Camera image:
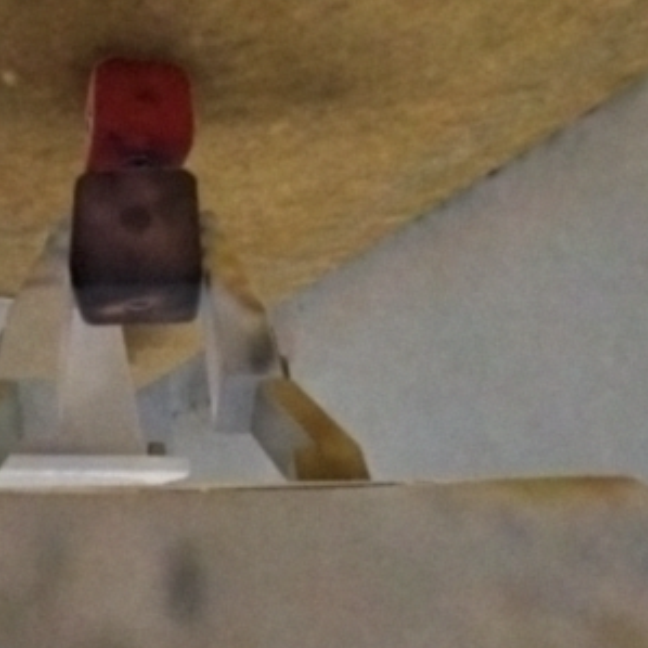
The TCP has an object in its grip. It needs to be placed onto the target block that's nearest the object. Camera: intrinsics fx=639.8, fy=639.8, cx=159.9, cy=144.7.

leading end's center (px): [137, 196]
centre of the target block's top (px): [137, 164]
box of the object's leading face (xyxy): [75, 164, 195, 224]
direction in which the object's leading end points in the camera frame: [-0.02, -0.81, 0.58]
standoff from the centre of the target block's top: 15 mm
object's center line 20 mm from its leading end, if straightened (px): [139, 256]
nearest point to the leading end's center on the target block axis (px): [138, 204]
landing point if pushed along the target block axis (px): [136, 155]

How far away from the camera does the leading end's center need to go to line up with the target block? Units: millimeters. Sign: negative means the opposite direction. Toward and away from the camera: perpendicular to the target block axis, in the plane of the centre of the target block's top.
5

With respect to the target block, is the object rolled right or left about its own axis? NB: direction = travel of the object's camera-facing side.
left

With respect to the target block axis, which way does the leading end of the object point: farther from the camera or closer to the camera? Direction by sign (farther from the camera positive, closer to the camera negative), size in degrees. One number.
3

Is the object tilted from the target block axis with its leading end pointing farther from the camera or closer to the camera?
farther

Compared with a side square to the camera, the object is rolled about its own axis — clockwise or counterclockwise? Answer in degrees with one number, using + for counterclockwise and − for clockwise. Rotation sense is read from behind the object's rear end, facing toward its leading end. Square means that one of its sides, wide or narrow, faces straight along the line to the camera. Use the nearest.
2
